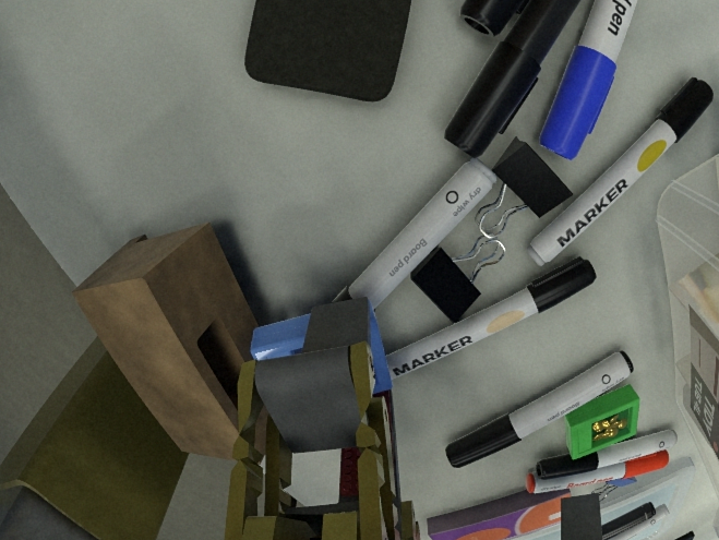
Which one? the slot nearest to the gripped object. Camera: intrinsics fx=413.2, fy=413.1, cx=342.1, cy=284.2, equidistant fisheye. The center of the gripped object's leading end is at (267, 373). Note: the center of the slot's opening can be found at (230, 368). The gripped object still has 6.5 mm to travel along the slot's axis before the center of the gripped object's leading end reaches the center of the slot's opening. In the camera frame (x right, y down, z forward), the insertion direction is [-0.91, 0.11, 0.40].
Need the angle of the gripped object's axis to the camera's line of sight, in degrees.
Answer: 75°

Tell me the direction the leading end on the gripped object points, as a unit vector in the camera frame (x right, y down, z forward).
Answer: [-0.96, 0.26, 0.03]

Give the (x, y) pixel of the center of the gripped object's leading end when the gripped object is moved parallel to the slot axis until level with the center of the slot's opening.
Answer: (256, 373)

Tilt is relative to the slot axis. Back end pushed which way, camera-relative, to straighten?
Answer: Toward the camera.

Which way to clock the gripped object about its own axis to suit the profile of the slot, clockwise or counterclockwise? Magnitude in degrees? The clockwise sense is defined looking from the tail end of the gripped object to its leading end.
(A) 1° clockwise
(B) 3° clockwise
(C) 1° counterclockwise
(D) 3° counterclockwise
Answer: B

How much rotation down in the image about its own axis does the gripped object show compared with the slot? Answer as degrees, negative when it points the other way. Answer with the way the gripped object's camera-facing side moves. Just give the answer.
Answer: 3

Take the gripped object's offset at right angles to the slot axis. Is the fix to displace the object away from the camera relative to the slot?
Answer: No

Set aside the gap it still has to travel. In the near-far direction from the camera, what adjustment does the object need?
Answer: Move it nearer the camera.

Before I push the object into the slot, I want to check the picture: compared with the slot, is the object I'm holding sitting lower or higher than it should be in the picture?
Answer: lower

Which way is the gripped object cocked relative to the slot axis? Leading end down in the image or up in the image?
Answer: down

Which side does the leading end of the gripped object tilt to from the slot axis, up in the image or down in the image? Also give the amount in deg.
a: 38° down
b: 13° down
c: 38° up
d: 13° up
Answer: b

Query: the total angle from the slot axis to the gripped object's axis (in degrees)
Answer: 23°
